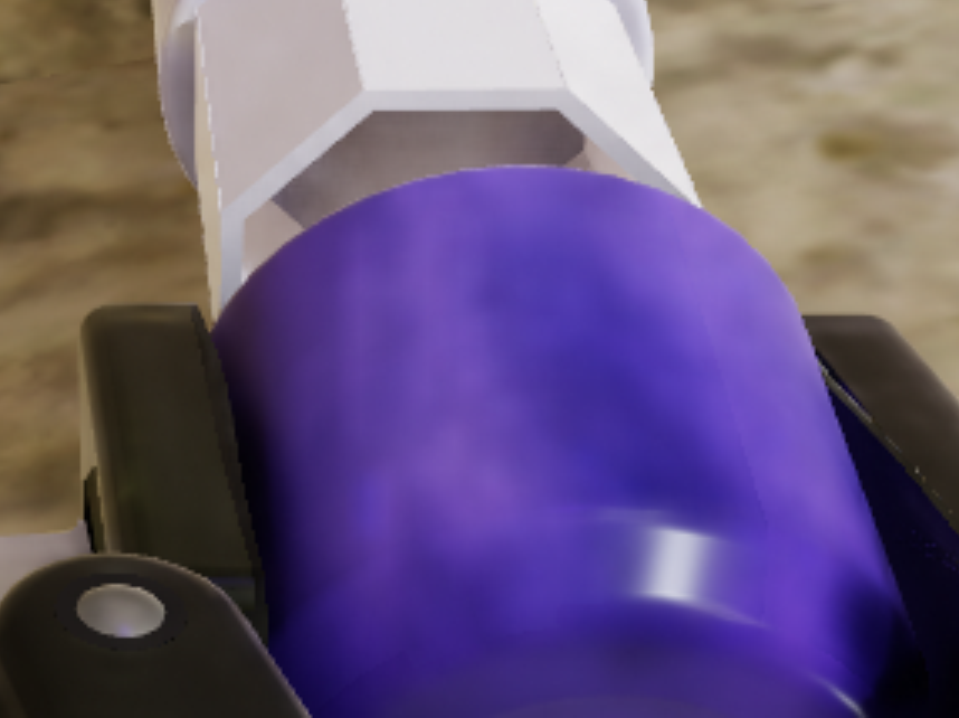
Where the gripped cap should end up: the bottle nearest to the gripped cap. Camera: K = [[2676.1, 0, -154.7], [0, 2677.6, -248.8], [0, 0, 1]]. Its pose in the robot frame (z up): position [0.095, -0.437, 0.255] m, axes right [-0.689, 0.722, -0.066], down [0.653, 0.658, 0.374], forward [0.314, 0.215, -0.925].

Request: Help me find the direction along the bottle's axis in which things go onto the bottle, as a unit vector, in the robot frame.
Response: [0.00, 0.00, -1.00]
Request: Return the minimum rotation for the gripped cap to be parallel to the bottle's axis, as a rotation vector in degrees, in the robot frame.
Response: [9, -6, 0]
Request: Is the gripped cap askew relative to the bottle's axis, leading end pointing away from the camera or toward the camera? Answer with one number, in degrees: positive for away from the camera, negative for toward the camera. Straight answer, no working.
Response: -10
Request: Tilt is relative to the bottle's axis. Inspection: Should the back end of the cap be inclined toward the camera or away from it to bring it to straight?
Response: The back end should be inclined 10° toward the camera.
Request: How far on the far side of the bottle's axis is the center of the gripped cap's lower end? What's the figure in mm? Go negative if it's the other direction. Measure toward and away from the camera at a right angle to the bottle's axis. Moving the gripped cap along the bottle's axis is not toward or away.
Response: +1.8
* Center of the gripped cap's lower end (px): x=491, y=382
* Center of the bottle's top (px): x=459, y=293
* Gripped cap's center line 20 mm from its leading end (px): x=556, y=655
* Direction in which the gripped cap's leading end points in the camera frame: [0.03, -0.53, 0.85]
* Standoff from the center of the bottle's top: 7.1 mm
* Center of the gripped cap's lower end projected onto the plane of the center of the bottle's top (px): x=473, y=315
